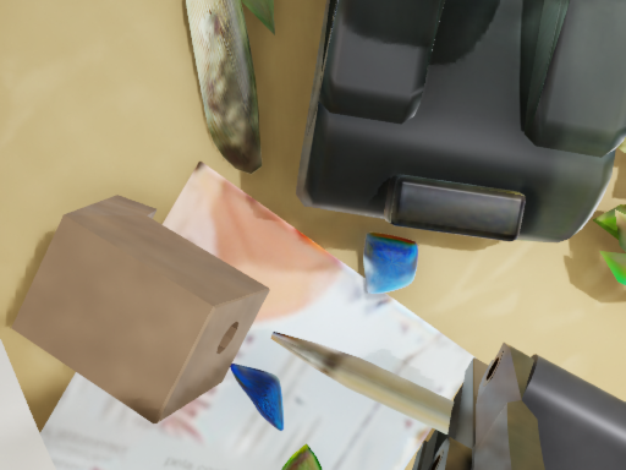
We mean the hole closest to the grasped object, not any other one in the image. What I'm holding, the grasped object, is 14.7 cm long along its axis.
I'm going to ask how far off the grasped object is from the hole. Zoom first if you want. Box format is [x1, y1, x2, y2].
[170, 240, 370, 440]
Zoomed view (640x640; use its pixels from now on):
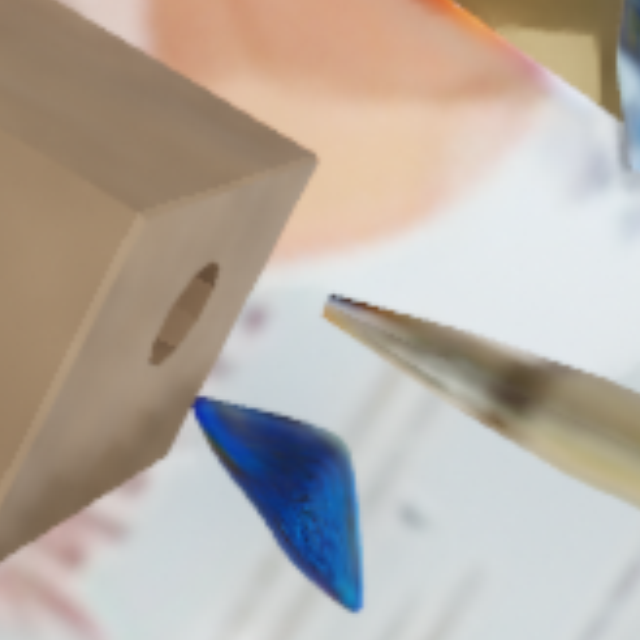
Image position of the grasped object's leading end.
[325, 304]
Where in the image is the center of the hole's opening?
[184, 313]
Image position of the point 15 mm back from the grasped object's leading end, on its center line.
[497, 384]
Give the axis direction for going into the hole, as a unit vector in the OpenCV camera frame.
[-0.85, -0.48, 0.21]
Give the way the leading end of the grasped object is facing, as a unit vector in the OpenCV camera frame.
[-0.90, -0.43, -0.02]
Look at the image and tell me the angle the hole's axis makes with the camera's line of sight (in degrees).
76
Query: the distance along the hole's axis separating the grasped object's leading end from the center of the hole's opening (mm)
7.6
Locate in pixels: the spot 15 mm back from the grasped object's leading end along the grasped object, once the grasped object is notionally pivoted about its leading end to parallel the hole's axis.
[487, 403]
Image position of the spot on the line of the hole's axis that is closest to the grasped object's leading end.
[268, 366]
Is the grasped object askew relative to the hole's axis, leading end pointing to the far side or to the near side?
near side
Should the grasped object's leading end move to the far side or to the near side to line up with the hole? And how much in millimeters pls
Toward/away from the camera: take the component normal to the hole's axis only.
6.9 mm to the near side
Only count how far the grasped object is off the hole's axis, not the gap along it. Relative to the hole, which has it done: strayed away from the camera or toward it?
away
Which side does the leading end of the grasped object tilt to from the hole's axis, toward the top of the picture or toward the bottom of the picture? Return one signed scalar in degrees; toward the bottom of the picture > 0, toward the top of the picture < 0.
6
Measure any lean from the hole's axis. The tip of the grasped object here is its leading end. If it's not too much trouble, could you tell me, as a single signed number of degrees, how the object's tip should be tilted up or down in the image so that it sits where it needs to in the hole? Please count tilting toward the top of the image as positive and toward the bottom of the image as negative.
+6°
